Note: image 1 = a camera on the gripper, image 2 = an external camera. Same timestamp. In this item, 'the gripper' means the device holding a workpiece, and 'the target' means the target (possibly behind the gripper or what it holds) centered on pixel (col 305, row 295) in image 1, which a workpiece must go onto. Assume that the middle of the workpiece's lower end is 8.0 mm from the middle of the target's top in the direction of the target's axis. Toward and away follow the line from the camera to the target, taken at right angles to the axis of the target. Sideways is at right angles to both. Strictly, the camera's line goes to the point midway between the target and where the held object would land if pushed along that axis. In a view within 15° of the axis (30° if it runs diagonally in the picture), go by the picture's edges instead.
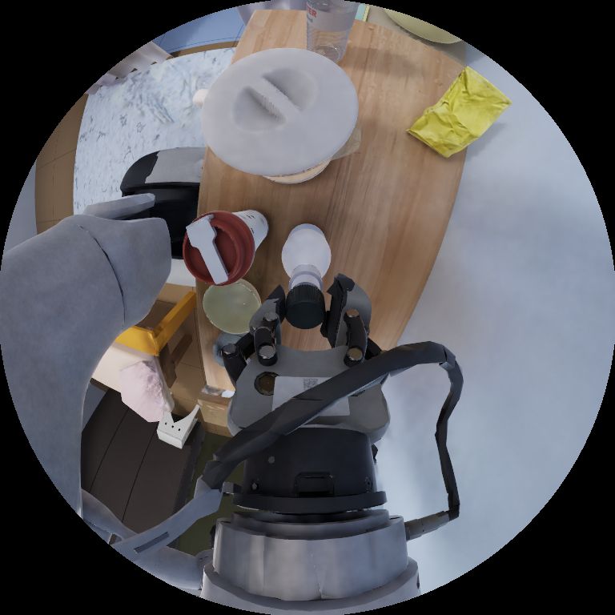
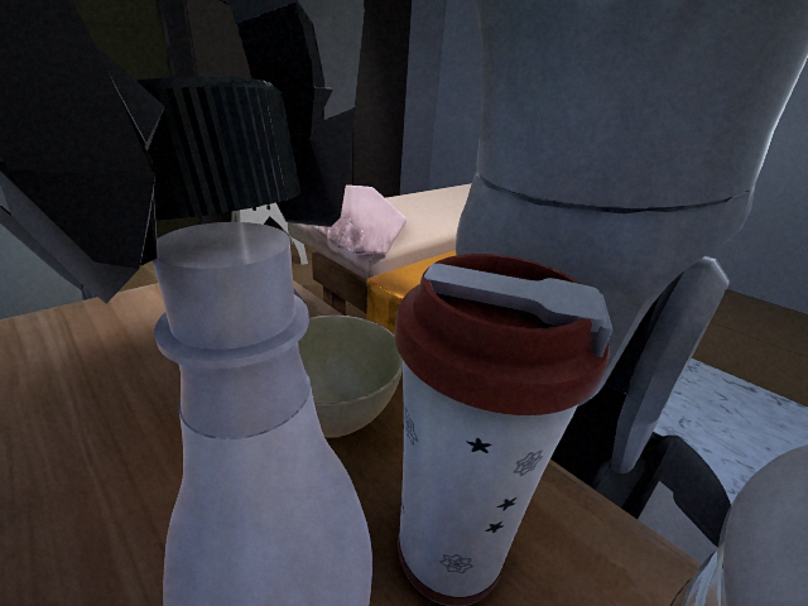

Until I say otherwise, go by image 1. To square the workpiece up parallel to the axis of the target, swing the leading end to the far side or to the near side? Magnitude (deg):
11 degrees to the far side
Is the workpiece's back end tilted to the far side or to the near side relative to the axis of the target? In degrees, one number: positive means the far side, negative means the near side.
+11
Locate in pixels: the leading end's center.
(305, 299)
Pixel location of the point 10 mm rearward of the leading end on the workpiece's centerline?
(305, 308)
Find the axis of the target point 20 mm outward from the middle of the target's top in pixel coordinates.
(305, 307)
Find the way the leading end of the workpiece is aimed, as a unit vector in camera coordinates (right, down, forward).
[0.00, -0.66, 0.75]
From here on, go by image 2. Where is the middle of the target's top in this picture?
(223, 242)
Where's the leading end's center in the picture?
(219, 203)
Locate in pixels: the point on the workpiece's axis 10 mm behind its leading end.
(204, 148)
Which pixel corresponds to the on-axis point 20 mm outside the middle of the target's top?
(206, 136)
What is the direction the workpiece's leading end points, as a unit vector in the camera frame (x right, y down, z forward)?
[0.09, 0.92, 0.39]
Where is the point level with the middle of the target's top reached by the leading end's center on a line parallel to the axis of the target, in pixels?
(225, 242)
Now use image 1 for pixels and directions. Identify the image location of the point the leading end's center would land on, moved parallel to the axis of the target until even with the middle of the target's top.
(305, 295)
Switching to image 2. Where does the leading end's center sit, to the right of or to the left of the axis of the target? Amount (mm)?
0.3 mm right
